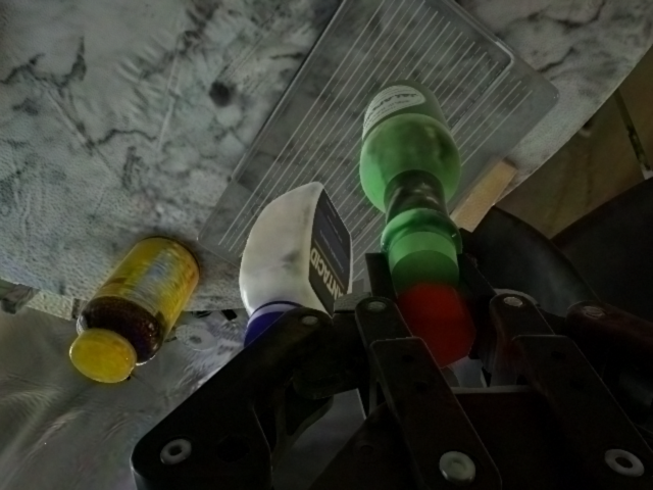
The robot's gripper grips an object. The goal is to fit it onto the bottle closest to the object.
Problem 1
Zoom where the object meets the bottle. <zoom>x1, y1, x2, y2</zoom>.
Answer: <zoom>350, 210, 530, 390</zoom>
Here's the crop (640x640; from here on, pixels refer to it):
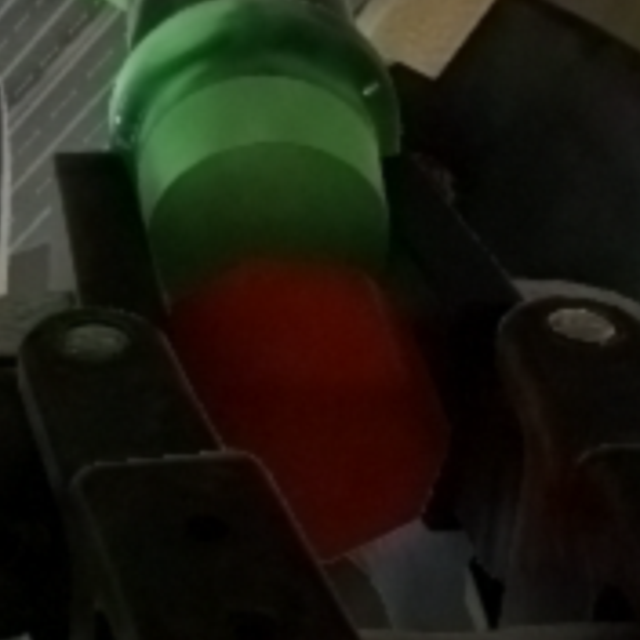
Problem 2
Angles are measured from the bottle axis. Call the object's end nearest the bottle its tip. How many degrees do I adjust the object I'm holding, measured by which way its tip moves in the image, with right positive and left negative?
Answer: 5°
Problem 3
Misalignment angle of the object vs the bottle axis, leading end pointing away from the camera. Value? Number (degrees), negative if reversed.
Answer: -5
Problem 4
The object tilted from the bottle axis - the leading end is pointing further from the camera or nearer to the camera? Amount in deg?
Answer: 5° nearer
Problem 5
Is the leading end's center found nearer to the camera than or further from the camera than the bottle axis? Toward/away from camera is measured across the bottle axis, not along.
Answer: further
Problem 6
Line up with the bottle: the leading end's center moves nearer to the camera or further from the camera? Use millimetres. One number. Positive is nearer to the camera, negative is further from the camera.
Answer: 7.0
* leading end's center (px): [276, 361]
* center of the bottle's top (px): [267, 243]
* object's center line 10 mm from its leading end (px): [300, 446]
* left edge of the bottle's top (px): [145, 257]
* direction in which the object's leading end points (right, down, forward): [-0.02, -0.59, 0.81]
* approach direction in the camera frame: [0.10, -0.53, 0.84]
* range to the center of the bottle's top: 15.2 cm
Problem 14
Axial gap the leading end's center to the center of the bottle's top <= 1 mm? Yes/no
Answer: no
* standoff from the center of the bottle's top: 8.1 mm
